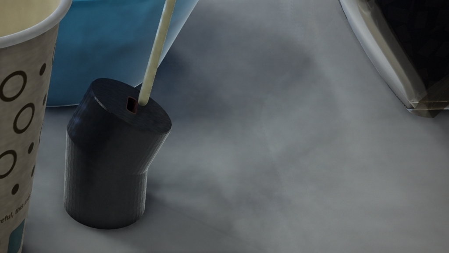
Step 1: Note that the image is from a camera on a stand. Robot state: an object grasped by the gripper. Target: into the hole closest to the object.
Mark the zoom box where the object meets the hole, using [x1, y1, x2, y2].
[90, 10, 220, 140]
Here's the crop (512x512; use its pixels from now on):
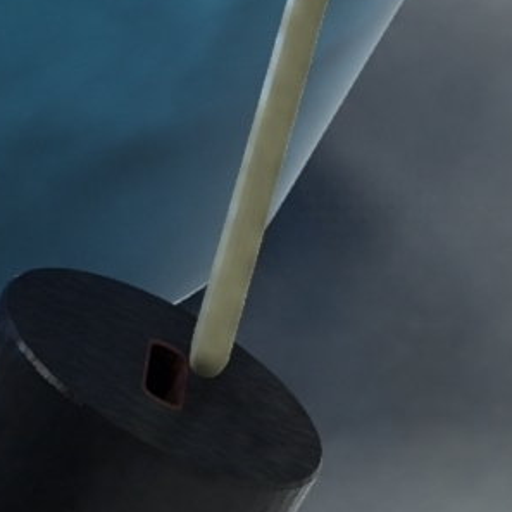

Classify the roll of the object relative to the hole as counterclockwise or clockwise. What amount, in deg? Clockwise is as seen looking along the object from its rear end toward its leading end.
1° clockwise

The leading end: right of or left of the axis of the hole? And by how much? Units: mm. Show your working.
Leading end at [202, 376], hole at [165, 374]
Gap along the axis ≈ 1.7 mm
Pushed straight in, it lands at [194, 389]
Its miss has a component of 33.0 px right
Scale that way ≈ 10.12 px/mm
Offset = 33.0 / 10.12 = 3.3 mm
So: 3.3 mm right

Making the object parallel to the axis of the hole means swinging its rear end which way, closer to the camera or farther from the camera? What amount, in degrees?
16° closer

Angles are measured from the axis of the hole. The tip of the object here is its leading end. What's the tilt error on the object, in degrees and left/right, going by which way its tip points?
15° right

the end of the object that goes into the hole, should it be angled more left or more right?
left

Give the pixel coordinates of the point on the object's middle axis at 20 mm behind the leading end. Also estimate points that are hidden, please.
[257, 181]

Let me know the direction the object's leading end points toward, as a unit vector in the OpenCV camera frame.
[-0.28, 0.96, 0.10]

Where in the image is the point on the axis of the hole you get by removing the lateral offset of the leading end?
[173, 360]
